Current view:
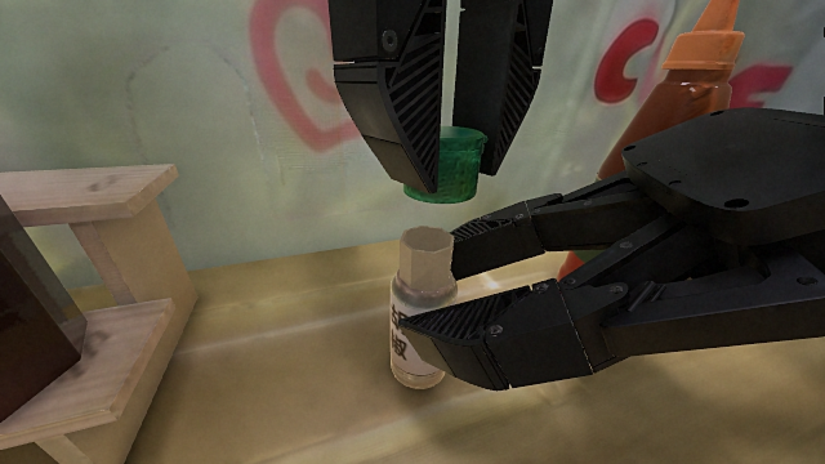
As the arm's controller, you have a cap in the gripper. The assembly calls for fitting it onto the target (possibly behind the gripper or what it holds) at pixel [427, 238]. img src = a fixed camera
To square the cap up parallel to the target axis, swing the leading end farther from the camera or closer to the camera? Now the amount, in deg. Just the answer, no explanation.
1 deg farther
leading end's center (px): (439, 190)
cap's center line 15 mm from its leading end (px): (441, 157)
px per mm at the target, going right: 2.0
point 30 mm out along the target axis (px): (431, 181)
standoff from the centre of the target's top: 25.5 mm
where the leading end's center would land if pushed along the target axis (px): (435, 238)
